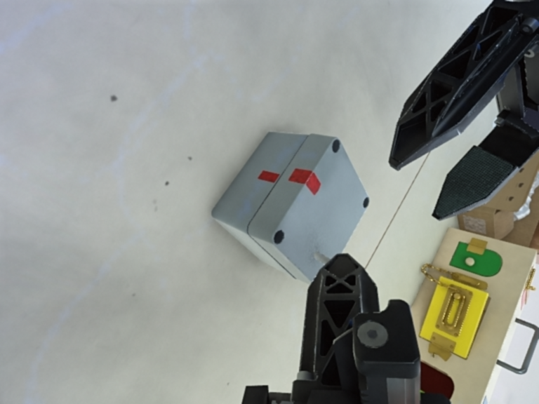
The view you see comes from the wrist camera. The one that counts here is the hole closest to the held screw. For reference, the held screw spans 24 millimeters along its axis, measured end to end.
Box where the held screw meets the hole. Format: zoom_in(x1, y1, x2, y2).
zoom_in(250, 190, 350, 290)
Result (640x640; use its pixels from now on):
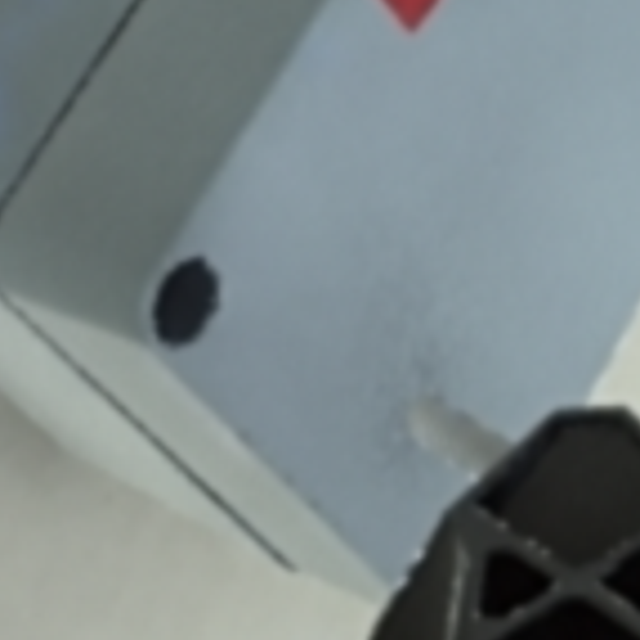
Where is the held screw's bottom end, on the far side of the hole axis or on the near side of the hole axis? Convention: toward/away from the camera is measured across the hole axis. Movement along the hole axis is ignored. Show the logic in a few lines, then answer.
Leading end at (423, 414), hole at (187, 303)
Gap along the axis ≈ 20.5 mm
Pushed straight in, it lands at (245, 339)
Its miss has a component of 67.1 px to the far side
Scale that way ≈ 6.99 px/mm
Offset = 67.1 / 6.99 = 9.6 mm
Answer: Far side
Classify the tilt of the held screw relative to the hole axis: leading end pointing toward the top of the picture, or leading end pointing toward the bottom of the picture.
Up
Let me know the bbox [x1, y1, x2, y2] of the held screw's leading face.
[403, 391, 442, 437]
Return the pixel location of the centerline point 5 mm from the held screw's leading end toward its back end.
(462, 440)
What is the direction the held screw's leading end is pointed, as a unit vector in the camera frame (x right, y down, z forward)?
[-0.54, -0.31, 0.78]
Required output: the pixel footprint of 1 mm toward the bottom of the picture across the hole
11.5
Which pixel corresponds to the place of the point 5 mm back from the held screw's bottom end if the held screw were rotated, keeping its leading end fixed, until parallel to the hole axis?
(470, 434)
